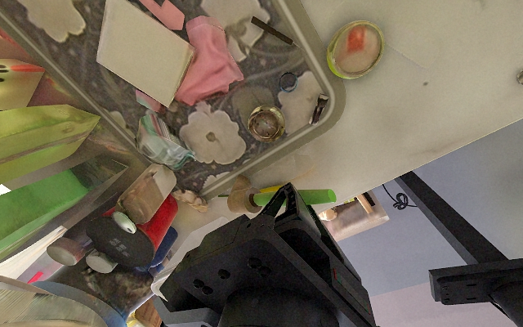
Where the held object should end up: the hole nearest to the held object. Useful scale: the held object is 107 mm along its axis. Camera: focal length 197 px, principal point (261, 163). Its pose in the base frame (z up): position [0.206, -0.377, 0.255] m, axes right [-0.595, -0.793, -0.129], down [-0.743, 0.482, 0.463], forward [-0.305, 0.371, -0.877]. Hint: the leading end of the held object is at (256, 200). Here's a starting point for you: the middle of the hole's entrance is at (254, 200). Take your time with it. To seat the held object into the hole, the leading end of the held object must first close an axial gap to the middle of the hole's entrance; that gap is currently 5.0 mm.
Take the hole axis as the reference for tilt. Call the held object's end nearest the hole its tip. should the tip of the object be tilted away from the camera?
no

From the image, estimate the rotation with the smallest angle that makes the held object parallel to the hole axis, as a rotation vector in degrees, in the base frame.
[6, -2, -3]

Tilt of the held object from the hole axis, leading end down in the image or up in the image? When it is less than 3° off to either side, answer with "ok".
ok

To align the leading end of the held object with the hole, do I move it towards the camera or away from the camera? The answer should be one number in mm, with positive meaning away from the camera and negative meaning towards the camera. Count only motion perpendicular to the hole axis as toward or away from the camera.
-0.4

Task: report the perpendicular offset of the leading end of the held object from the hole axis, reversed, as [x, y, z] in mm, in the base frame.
[0.3, 0.1, 0.2]

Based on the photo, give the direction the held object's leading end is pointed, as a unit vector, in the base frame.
[-0.07, 0.82, -0.57]

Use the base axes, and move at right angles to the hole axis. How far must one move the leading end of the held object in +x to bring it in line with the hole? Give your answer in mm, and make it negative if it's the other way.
0.3
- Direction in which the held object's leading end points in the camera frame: [-0.54, 0.18, 0.82]
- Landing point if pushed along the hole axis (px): (254, 200)
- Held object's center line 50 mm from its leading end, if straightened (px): (287, 196)
